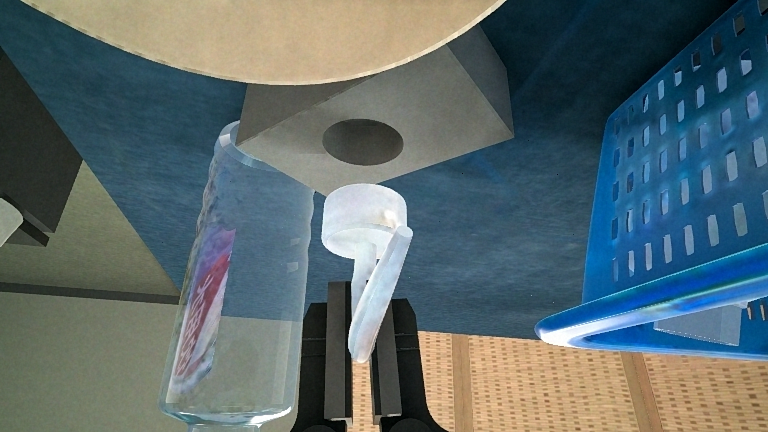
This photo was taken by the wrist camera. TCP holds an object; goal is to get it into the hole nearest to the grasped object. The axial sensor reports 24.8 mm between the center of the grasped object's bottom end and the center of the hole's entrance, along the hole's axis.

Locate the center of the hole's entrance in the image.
x=362, y=144
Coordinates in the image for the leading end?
x=365, y=203
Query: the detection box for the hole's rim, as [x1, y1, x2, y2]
[321, 118, 403, 165]
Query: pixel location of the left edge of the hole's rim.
x=321, y=141
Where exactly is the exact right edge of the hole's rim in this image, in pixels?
x=403, y=146
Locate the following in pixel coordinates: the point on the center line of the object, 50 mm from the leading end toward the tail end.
x=362, y=338
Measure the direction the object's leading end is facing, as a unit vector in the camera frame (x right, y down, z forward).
[0.00, -0.88, 0.48]
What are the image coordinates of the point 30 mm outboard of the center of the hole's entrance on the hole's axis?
x=358, y=212
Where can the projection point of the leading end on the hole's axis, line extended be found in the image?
x=359, y=200
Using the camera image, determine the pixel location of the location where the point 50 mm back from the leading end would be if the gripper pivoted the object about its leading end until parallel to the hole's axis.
x=358, y=340
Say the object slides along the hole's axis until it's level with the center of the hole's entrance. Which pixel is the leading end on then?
x=368, y=148
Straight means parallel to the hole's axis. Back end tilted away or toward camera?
toward
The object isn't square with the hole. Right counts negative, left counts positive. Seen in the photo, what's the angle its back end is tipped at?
-2°
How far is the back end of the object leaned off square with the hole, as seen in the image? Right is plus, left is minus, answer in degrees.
2°
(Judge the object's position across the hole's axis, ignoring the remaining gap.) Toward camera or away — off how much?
2.6 mm away from the camera.
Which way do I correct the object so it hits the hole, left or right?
left
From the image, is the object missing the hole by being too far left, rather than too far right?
No
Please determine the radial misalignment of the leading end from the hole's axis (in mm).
3.5 mm
